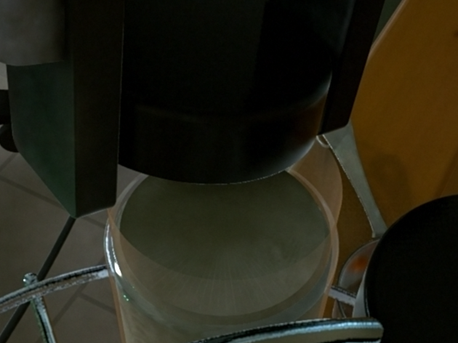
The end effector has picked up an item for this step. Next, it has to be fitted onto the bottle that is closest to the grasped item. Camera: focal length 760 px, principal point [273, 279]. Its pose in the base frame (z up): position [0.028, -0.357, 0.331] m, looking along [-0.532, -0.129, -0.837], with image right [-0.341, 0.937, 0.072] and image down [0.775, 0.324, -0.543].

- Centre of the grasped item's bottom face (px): [191, 103]
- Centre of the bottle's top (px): [223, 227]
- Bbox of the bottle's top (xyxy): [121, 151, 324, 315]
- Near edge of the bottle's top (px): [224, 317]
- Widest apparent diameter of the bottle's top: 204 px
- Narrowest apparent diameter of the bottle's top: 163 px
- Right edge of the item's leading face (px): [317, 119]
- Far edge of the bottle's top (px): [222, 150]
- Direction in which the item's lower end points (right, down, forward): [-0.18, 0.70, 0.69]
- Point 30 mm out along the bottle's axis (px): [226, 107]
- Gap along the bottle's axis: 16.8 mm
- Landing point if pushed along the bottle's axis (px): [192, 168]
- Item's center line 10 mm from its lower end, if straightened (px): [190, 58]
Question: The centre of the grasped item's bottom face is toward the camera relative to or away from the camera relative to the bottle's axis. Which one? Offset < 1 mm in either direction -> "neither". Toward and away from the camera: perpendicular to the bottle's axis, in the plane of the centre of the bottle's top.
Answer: Away
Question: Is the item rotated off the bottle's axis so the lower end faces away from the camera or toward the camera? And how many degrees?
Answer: Toward, 12°
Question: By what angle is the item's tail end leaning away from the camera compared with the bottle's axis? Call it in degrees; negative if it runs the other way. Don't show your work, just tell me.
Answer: 12
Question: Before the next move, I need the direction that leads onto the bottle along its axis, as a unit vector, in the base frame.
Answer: [0.00, 0.00, -1.00]
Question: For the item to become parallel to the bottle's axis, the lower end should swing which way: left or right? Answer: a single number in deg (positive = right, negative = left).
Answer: 7
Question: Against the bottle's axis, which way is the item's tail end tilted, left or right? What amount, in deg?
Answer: Right, 7°
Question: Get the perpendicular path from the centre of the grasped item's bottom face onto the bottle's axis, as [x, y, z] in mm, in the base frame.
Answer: [10.9, 10.7, 0.0]
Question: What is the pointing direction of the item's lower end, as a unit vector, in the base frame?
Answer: [0.23, -0.03, -0.97]
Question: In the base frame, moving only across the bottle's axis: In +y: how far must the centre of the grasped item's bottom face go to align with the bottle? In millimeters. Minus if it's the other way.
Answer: 10.7
